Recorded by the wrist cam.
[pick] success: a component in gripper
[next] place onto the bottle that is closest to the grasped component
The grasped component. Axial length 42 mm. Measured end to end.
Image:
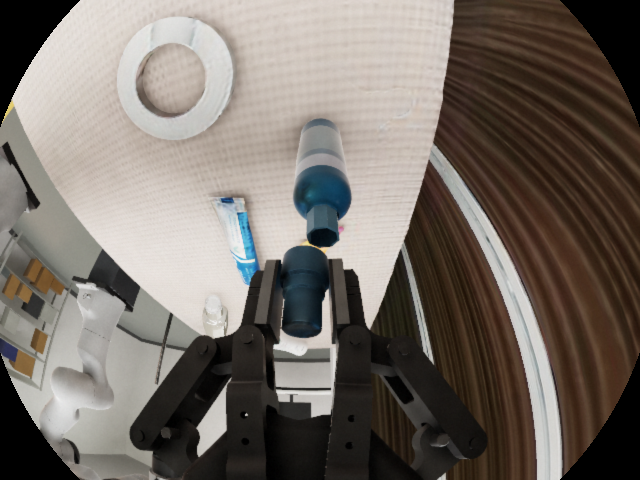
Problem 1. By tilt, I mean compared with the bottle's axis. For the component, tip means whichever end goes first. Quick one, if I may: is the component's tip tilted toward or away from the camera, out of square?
Away
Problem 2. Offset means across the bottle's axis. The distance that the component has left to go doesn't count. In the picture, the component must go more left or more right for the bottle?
More right
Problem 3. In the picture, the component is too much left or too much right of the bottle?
Too much left
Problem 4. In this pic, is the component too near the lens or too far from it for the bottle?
Too far
